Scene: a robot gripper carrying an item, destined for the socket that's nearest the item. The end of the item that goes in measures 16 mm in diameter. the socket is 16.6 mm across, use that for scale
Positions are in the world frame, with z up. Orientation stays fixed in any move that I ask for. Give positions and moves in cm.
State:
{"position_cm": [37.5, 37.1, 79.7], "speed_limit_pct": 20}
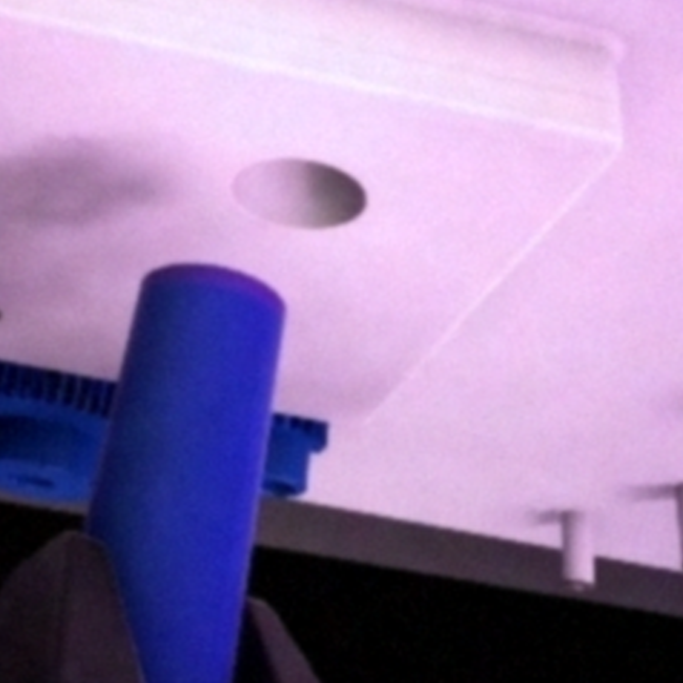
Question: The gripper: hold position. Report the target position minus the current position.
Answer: [0.0, 0.0, 0.0]
